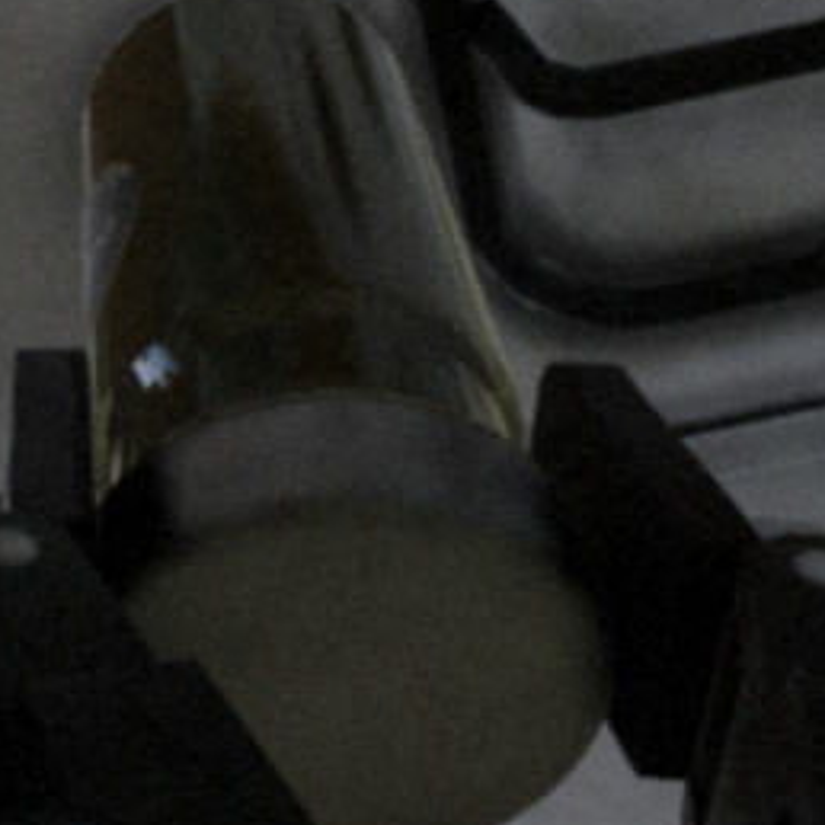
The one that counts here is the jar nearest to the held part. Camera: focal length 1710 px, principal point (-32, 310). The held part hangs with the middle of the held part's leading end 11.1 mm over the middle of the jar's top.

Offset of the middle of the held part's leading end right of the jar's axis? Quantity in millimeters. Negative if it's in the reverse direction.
-0.4

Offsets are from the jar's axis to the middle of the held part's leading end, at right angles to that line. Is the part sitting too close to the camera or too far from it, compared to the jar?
Too close

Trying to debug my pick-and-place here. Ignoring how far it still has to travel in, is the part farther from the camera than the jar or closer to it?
Closer

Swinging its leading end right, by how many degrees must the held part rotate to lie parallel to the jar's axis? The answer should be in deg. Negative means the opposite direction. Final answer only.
0

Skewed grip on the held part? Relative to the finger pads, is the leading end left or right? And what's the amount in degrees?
Right, 2 degrees

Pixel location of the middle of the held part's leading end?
(323, 588)

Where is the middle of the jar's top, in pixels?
(319, 542)

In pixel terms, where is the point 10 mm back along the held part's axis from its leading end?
(336, 668)

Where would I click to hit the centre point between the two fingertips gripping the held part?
(298, 437)

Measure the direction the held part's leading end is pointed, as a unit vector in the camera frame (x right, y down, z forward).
[0.06, -0.56, 0.83]

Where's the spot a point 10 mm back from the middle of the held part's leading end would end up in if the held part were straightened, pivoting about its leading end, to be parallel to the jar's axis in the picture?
(337, 669)

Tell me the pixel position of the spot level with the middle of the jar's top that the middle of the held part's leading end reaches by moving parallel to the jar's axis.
(309, 508)

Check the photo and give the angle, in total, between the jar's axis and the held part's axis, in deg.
1 degree

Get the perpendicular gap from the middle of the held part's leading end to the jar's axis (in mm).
4.6 mm
